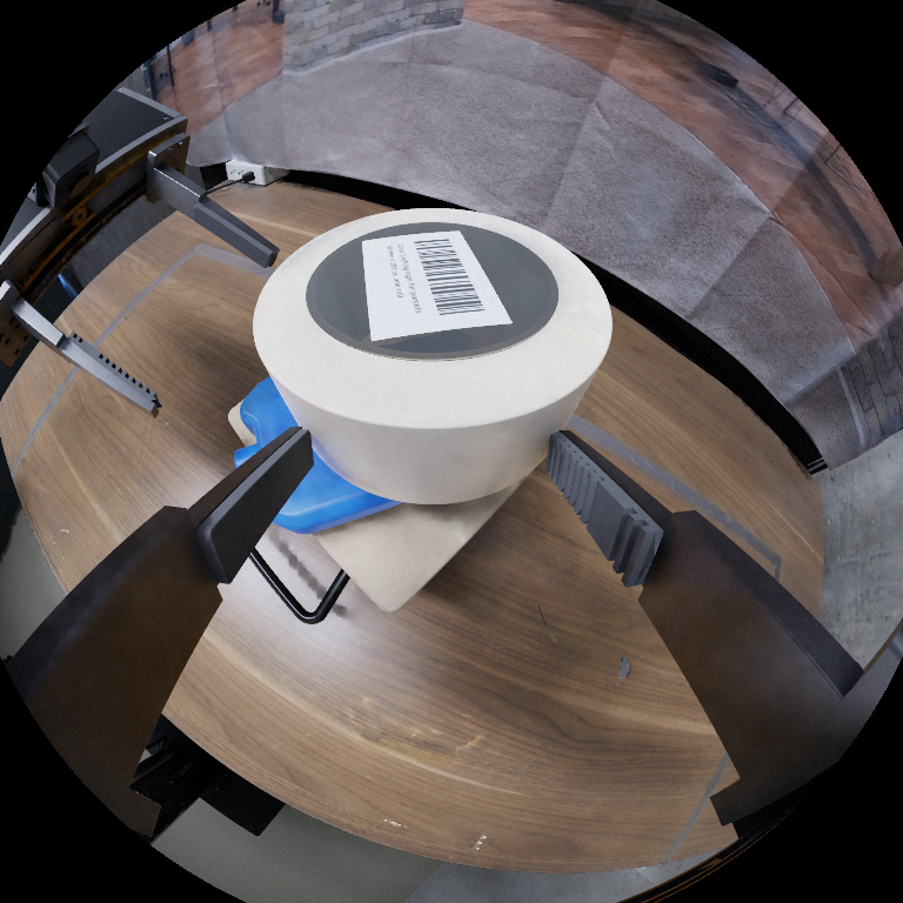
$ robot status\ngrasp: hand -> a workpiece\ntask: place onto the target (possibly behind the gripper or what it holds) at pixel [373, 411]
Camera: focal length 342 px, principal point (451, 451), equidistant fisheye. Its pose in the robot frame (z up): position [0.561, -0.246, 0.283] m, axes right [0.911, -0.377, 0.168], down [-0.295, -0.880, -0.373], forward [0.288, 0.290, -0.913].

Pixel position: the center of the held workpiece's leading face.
(432, 369)
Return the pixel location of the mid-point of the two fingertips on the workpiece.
(430, 448)
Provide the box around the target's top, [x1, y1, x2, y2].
[238, 326, 524, 530]
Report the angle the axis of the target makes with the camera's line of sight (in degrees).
29
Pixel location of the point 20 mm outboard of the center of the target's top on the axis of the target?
(371, 388)
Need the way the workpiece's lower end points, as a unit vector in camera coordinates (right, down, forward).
[-0.04, 0.47, 0.88]
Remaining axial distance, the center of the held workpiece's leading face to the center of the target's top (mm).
27 mm
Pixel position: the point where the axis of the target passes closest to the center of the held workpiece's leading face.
(370, 379)
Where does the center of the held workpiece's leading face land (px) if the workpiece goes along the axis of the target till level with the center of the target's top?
(425, 401)
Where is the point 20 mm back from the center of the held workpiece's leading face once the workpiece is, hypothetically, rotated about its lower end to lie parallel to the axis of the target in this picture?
(438, 338)
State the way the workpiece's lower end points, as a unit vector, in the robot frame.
[0.08, -0.15, -0.99]
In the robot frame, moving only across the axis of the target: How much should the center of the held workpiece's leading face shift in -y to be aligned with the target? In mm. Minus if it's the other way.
-3
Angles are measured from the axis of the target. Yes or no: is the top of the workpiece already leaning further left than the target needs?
yes
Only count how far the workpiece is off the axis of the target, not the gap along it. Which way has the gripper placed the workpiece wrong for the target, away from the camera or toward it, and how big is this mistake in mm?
Away from the camera, 7 mm.
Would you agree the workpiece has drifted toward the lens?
No
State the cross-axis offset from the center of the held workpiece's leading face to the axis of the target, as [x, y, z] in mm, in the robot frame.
[-25.9, 2.8, 0.0]
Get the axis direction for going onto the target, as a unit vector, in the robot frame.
[0.00, 0.00, -1.00]
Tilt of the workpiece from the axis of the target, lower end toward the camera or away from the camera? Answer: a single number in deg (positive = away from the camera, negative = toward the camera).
-6
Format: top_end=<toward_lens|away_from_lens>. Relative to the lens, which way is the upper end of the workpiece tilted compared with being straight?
top_end=away_from_lens
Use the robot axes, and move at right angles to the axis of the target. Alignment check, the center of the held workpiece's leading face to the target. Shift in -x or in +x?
-x
